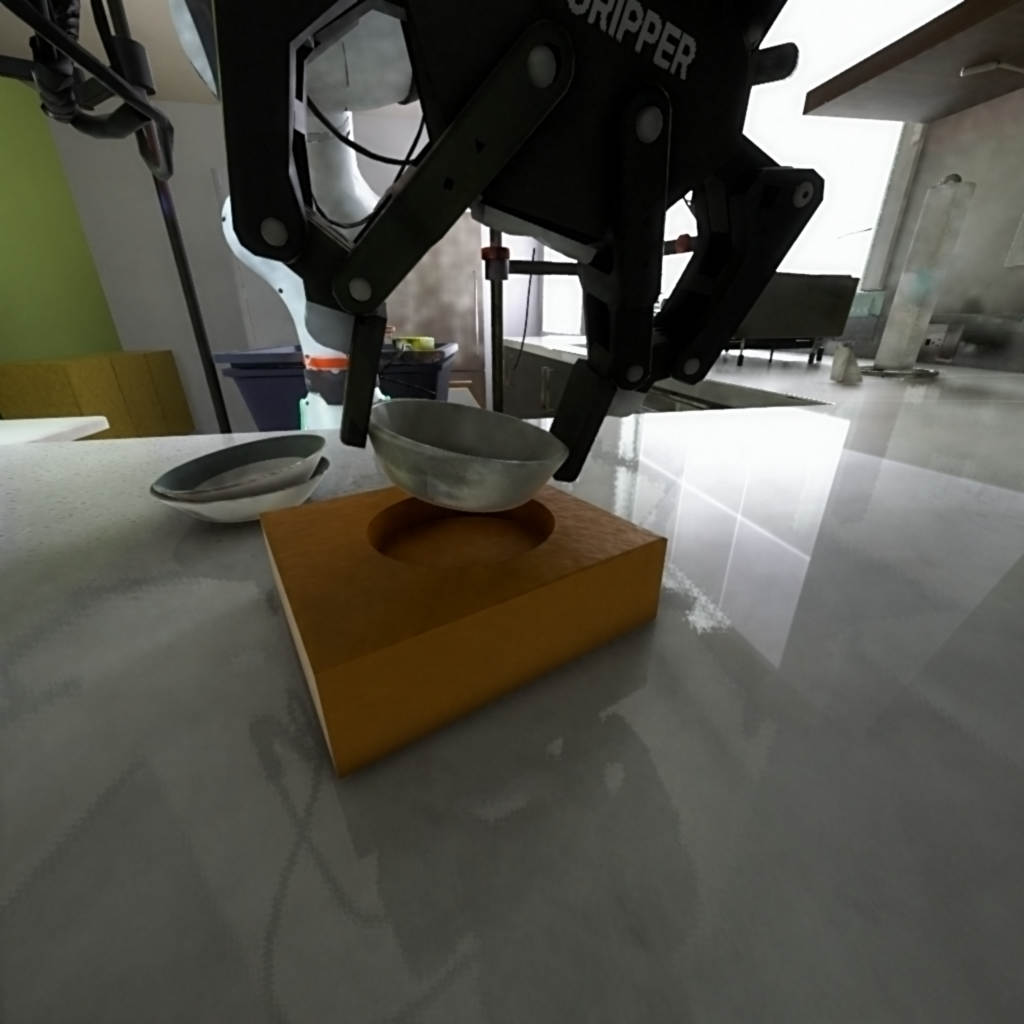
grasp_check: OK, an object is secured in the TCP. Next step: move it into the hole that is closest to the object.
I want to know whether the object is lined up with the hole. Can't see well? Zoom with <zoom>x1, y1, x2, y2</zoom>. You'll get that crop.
<zoom>240, 310, 620, 690</zoom>
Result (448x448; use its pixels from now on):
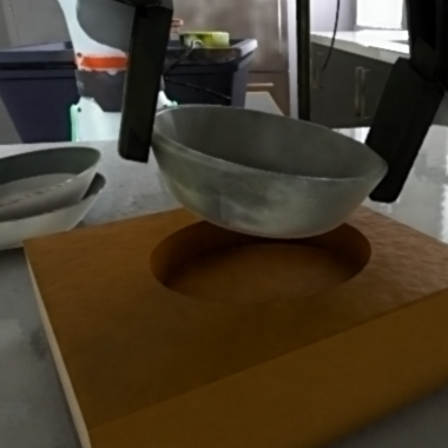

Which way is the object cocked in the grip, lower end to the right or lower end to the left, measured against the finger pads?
right

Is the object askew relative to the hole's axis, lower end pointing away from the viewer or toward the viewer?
away

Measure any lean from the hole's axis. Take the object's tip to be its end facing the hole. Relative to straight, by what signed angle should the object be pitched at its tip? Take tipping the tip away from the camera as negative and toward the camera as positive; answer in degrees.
+2°

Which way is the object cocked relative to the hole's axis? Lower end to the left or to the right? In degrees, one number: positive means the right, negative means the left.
-13

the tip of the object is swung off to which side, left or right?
left

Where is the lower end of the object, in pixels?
(257, 208)

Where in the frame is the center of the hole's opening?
(262, 248)

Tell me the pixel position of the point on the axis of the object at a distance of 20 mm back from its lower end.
(269, 144)

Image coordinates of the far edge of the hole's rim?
(260, 210)

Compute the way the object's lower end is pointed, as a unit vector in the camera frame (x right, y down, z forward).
[-0.22, 0.89, 0.39]

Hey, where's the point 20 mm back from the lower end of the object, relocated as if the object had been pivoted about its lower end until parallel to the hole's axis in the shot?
(253, 143)

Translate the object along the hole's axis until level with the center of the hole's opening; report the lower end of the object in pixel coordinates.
(259, 249)
